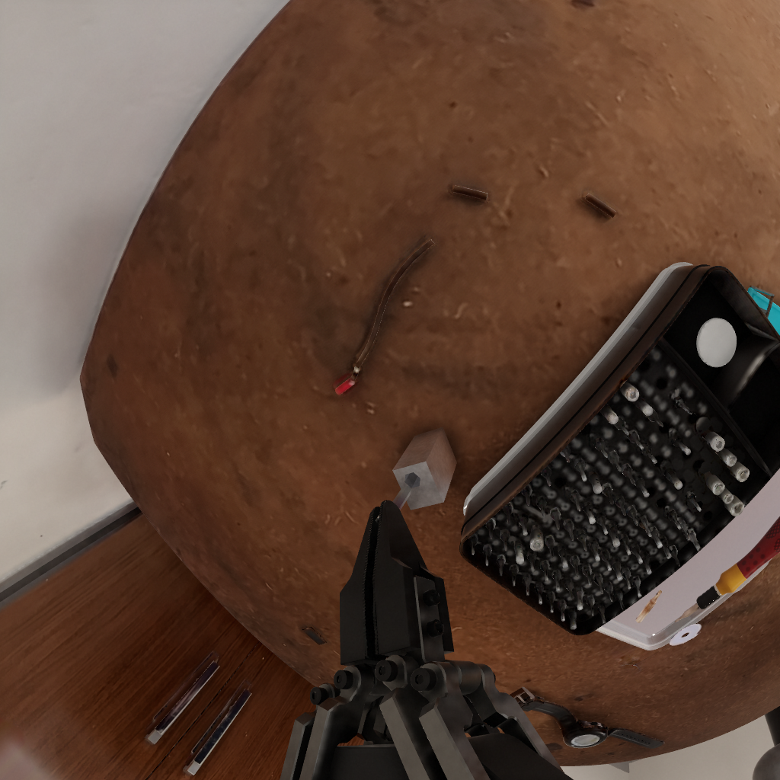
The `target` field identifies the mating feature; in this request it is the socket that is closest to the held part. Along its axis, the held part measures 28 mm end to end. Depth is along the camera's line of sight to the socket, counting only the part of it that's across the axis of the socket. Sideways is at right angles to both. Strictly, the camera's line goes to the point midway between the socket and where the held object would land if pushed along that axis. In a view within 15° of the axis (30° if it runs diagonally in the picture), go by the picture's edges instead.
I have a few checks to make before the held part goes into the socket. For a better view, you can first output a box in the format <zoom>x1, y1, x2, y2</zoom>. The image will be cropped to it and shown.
<zoom>360, 430, 460, 530</zoom>
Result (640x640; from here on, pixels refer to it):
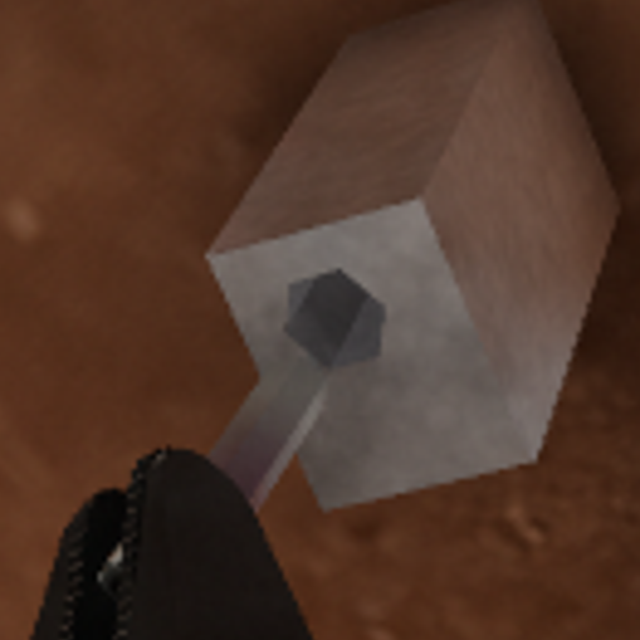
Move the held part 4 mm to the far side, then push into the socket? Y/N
No. That move goes the wrong way. Swing the held part's rear end 3° right, pivoting on its leading end. Move the held part 4 mm to the near side. Then guide it straight in.
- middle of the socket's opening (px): (334, 320)
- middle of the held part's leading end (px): (297, 384)
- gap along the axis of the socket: 3 mm
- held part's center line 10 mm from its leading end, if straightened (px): (257, 459)
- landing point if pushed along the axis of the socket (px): (308, 364)
